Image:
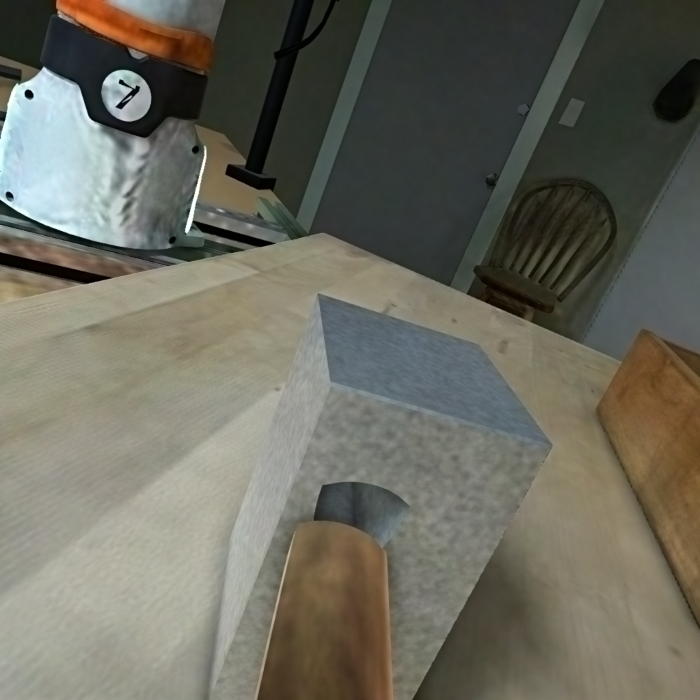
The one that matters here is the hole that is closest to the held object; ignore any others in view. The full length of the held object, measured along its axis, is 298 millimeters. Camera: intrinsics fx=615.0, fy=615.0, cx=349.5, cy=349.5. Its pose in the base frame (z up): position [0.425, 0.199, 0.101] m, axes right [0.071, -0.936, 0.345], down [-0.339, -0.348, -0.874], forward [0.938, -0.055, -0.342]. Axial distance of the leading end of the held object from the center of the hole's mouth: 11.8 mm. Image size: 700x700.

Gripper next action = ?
Tilt the held object's back end 7.8 deg right and 2.0 deg away from the camera, pivoting on its leading end. Move the held object 4.3 mm right and 3.8 mm away from the camera. Then push it straight in.
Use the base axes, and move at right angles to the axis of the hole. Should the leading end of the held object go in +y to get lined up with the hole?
No
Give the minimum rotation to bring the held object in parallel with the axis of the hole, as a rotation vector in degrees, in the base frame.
[0, 2, 8]
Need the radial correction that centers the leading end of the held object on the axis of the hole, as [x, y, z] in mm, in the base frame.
[0.9, -5.4, -1.5]
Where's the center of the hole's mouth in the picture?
[355, 522]
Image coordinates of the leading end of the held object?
[330, 560]
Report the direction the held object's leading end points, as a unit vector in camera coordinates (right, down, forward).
[0.05, -0.37, 0.93]
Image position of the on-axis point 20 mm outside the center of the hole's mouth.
[371, 624]
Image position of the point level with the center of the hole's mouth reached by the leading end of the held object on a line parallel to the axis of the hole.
[325, 506]
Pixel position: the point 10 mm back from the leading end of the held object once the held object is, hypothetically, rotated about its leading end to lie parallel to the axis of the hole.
[335, 618]
